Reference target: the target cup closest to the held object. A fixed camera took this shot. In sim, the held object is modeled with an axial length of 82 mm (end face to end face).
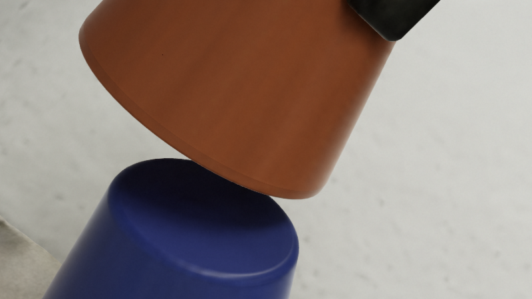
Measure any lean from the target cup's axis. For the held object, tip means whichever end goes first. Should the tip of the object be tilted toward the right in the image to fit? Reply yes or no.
yes
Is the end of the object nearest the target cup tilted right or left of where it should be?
left
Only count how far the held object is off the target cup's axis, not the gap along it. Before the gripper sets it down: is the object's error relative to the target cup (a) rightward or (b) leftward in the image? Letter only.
b
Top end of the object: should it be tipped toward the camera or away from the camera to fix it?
toward
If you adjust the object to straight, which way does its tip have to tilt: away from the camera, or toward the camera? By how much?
Away from the camera, 11 degrees
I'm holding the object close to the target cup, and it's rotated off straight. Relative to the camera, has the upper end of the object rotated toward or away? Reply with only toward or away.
away
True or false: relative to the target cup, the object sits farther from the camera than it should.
True
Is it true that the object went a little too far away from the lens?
Yes
